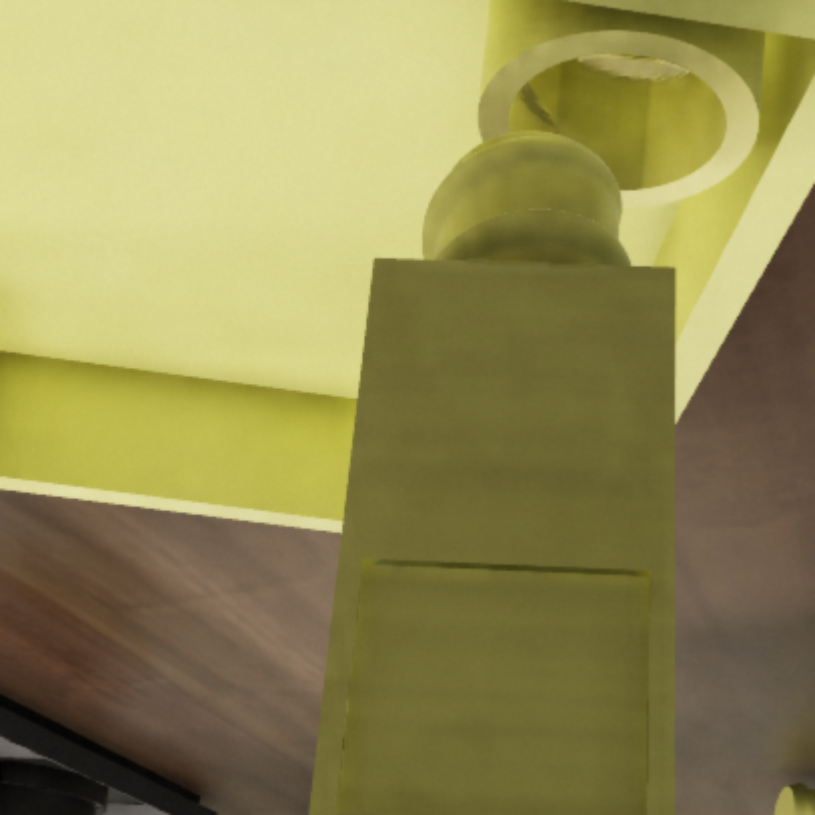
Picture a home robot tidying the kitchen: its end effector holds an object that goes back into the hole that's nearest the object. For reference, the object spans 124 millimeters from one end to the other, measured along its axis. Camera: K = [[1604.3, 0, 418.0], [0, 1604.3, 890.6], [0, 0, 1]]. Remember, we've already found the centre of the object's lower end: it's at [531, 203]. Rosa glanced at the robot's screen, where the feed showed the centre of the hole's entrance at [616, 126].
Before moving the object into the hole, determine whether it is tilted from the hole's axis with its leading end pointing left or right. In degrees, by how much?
Left, 2°

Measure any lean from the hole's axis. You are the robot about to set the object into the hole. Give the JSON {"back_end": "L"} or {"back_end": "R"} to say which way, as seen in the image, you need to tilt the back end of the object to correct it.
{"back_end": "L"}
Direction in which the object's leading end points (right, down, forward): [0.07, -0.90, 0.44]
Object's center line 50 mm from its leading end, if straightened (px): [490, 625]

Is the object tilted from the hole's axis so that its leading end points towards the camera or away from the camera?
Away
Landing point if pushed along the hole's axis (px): [539, 120]
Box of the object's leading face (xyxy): [440, 125, 622, 274]
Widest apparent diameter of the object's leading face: 182 px
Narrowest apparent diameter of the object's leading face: 148 px
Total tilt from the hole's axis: 17°
